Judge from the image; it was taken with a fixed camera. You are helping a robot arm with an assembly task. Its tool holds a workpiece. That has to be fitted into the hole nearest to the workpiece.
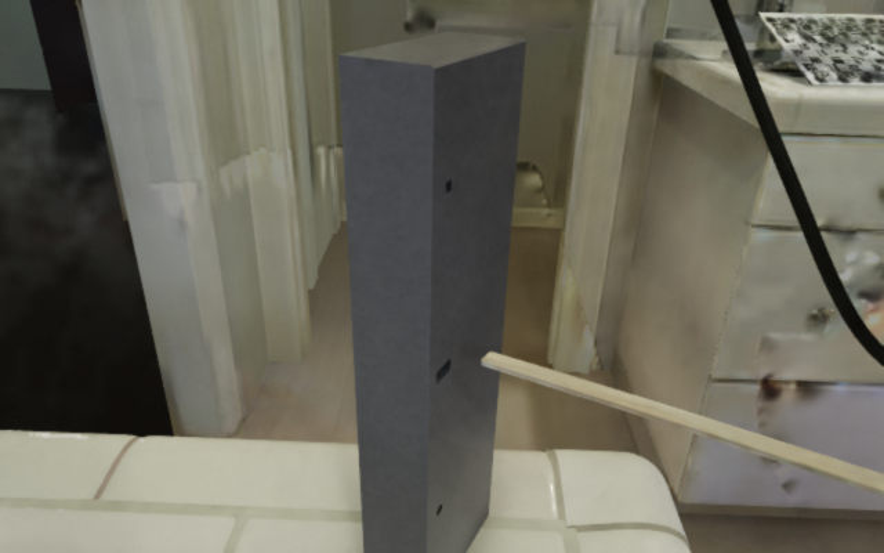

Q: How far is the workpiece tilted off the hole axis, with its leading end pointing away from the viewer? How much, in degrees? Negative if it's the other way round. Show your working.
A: If it were straight, the workpiece would be seen about 71° from end-on
It's seen about 71° from end-on
Its rear end leans 71 - 71 = 0°
Answer: 0
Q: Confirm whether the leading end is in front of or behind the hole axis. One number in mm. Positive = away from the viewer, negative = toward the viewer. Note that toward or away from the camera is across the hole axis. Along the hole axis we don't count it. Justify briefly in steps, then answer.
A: Leading end at x=485, y=357, hole at x=443, y=371
Gap along the axis ≈ 10.9 mm
Pushed straight in, it lands at x=439, y=343
Its miss has a component of 12.2 px toward the viewer
Scale that way ≈ 1.71 px/mm
Offset = 12.2 / 1.71 = 7.1 mm
Answer: -7.1
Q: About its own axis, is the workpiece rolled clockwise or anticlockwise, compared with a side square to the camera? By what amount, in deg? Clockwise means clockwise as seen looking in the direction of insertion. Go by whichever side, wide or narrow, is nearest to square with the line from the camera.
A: Anticlockwise, 31°
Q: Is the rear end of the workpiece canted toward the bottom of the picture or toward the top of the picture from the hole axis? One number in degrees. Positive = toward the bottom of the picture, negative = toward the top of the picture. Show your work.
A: Leading end at x=485, y=357
50 mm back along its center line: x=739, y=444
If it were straight, that would be at x=740, y=439
The difference has a component of 4.6 px toward the bottom of the picture
At about 5.67 px/mm, that's 4.6 / 5.67 = 0.8 mm
Its rear end leans asin(0.8 / 50) = 1° that way, so its leading end points toward the top of the picture
Answer: 1
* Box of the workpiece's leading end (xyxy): [479, 350, 490, 365]
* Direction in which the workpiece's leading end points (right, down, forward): [-0.87, -0.25, 0.41]
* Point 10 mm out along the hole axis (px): x=483, y=385
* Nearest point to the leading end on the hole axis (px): x=487, y=386
